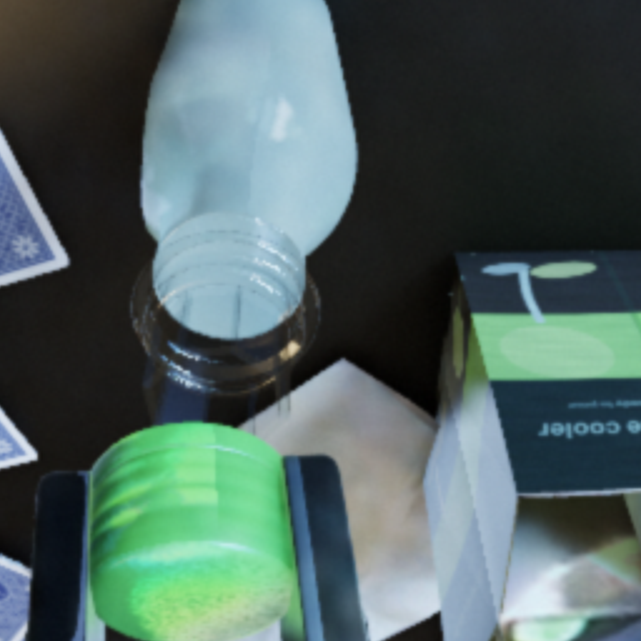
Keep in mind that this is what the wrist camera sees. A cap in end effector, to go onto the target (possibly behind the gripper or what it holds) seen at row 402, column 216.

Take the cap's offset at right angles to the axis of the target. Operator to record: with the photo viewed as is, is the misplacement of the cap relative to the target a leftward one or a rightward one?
Leftward
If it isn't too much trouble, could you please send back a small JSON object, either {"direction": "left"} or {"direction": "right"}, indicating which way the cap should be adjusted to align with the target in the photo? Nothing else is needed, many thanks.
{"direction": "right"}
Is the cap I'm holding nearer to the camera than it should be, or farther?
It's farther than it should be.
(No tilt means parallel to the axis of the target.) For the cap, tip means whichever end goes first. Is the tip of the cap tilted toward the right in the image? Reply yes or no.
no
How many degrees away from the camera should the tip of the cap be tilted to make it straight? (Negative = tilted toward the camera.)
4°
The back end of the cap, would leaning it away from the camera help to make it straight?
No
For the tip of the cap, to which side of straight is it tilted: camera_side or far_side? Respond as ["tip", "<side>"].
["tip", "camera_side"]
